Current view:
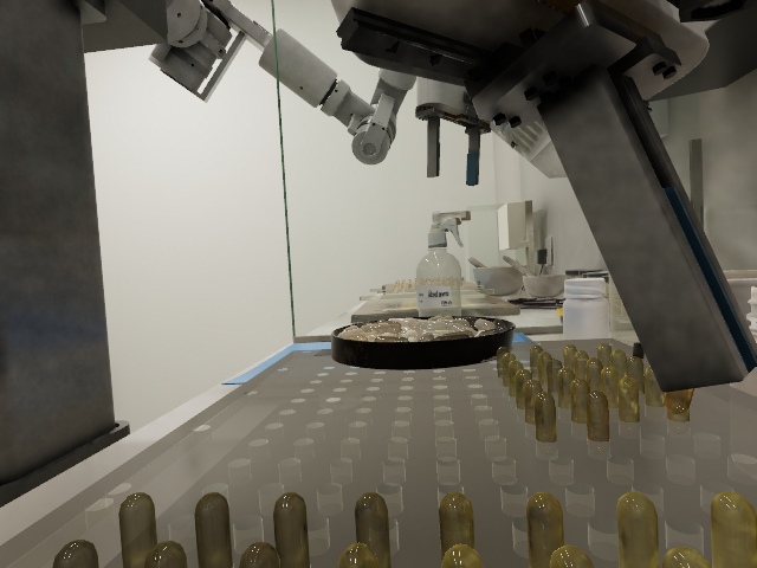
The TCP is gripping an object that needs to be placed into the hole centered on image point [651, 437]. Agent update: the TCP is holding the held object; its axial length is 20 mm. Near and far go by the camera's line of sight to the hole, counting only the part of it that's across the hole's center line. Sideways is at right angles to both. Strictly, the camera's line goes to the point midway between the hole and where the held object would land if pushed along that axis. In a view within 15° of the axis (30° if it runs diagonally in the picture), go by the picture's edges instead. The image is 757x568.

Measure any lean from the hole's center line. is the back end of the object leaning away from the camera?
no

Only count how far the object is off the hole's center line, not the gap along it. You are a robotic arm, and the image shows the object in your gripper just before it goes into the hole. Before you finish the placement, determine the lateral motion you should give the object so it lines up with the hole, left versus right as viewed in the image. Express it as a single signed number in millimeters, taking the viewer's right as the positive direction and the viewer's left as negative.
-6 mm

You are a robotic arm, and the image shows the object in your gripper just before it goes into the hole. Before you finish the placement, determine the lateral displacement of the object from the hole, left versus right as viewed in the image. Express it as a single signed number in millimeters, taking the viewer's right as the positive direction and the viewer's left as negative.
+6 mm

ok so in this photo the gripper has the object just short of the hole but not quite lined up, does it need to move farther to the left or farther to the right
farther to the left

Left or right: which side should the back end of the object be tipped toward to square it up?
Left

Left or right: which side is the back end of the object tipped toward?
Right
